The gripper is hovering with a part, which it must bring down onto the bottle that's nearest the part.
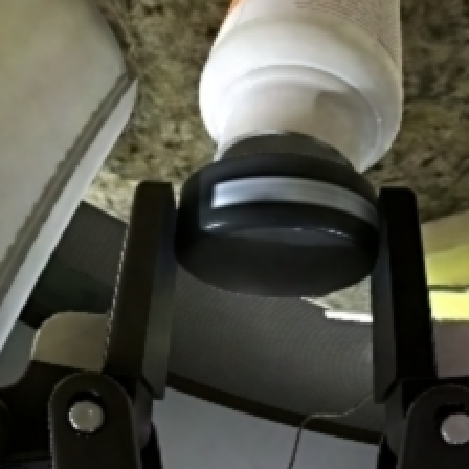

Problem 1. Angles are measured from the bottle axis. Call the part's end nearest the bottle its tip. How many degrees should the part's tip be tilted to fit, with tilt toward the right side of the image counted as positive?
9°

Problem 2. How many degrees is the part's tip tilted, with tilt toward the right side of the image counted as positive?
-9°

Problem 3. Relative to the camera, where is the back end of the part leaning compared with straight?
Away from the camera

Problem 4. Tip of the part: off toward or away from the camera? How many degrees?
Toward, 9°
